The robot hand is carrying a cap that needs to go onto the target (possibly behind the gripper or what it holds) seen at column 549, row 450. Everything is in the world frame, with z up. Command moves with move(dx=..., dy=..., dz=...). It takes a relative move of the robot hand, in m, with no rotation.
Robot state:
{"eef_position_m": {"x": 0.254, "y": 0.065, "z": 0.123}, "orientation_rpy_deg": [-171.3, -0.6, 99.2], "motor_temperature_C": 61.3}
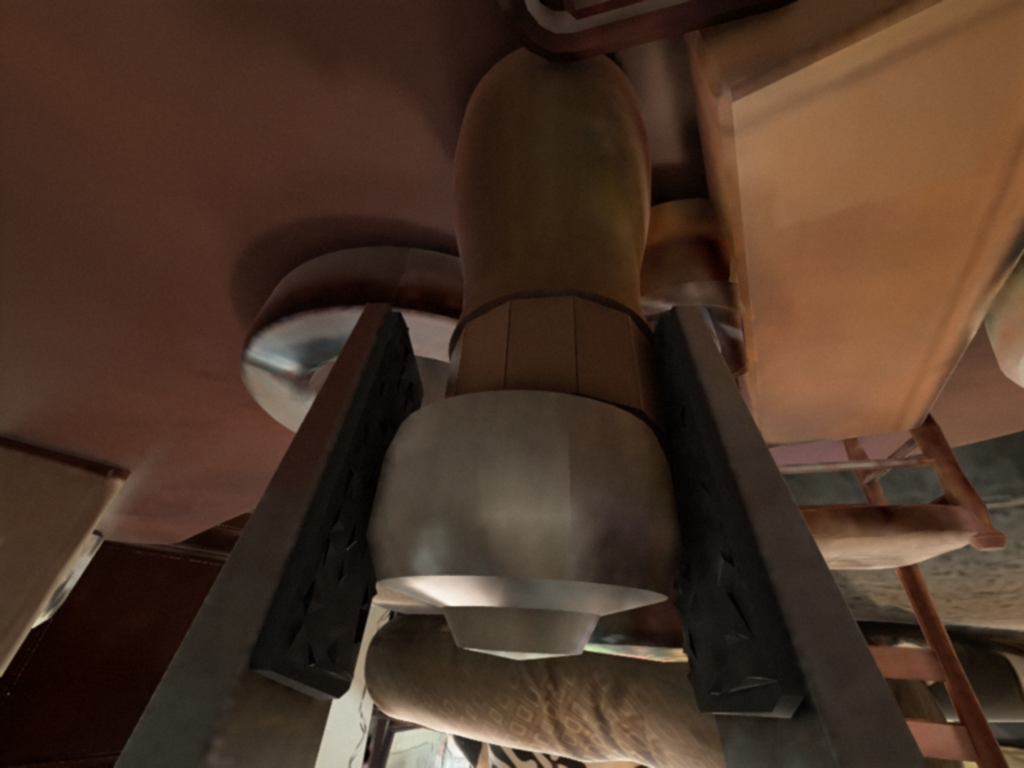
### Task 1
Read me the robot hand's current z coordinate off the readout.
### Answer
0.123
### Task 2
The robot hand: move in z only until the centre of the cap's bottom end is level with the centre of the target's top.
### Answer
move(dx=0.000, dy=0.000, dz=-0.002)
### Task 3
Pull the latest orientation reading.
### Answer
[-171.3, -0.6, 99.2]
